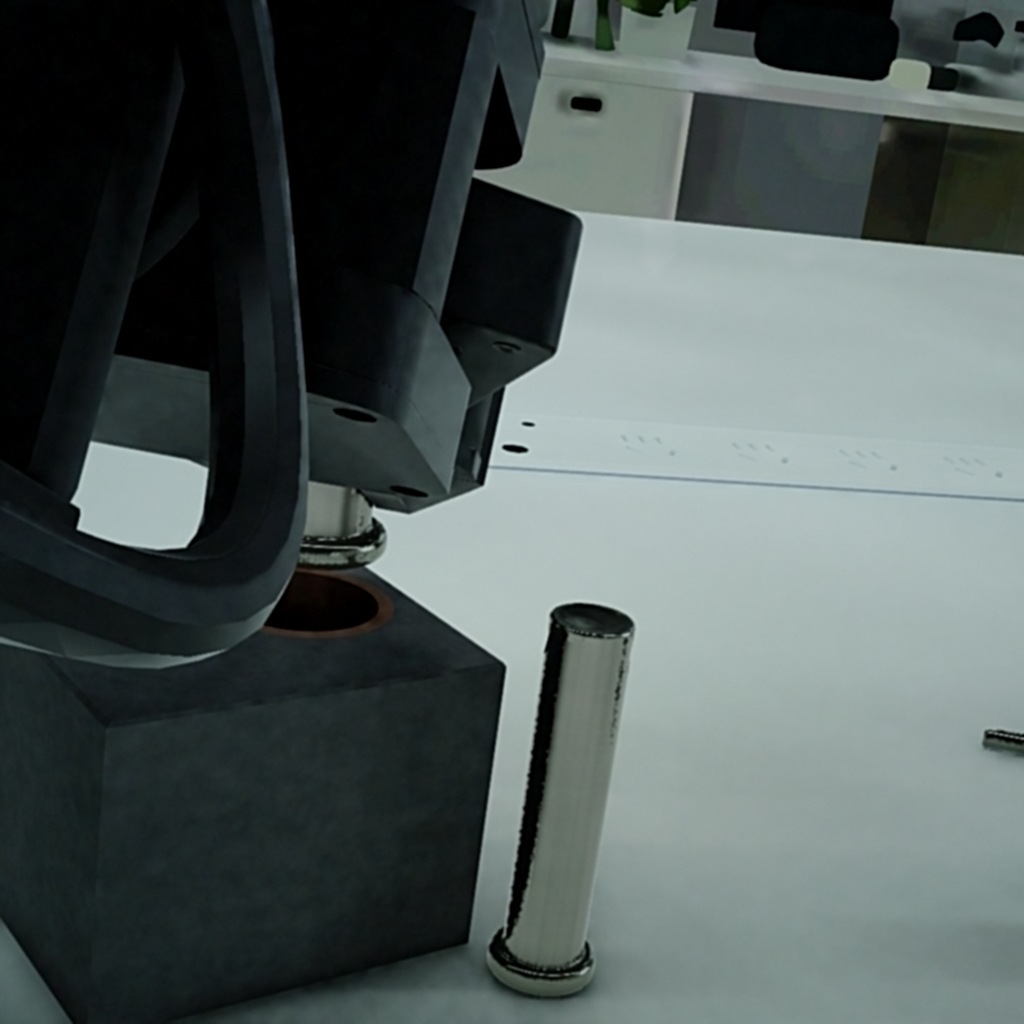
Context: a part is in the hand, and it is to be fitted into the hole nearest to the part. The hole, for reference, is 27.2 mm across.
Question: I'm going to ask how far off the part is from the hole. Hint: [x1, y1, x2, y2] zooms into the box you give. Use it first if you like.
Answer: [120, 450, 460, 790]
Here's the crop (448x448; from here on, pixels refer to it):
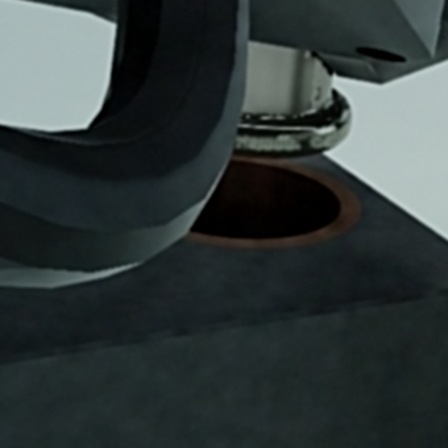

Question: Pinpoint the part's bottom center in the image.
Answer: (250, 127)

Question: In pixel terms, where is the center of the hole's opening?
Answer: (235, 197)

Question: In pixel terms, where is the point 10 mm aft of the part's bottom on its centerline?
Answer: (257, 53)

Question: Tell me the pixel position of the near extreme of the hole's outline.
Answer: (231, 238)

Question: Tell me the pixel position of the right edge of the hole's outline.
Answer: (340, 207)

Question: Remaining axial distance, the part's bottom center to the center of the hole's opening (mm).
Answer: 9 mm

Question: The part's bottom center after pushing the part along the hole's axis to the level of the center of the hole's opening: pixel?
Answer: (243, 192)

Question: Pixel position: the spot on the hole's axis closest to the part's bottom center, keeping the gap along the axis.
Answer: (242, 131)

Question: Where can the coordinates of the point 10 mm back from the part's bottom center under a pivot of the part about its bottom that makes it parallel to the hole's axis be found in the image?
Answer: (257, 53)

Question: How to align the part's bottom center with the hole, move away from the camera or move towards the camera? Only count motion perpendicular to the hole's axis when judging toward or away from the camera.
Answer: towards

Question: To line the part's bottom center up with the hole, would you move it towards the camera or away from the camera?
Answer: towards

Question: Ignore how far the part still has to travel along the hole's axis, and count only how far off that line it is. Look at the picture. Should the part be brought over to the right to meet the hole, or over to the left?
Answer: left

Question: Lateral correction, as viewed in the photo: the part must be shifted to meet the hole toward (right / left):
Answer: Left
